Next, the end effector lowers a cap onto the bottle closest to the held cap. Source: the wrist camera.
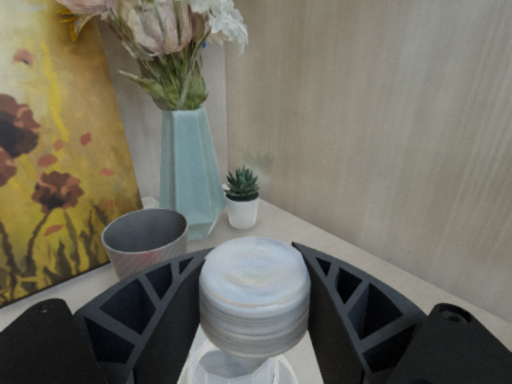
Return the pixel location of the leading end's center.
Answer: (254, 309)
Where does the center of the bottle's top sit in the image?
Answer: (233, 338)
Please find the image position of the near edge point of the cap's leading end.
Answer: (257, 361)
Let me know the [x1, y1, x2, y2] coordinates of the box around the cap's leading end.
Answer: [199, 273, 310, 360]
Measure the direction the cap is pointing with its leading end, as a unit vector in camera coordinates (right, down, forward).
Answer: [-0.01, 0.91, 0.42]
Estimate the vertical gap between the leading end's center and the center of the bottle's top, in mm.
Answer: 16.6 mm
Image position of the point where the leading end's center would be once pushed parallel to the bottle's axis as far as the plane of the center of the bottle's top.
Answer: (254, 339)
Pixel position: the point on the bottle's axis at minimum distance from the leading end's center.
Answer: (232, 308)
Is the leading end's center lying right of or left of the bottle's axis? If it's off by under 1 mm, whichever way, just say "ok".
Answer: Right
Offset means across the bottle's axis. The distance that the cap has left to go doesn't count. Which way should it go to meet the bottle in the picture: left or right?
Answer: Left
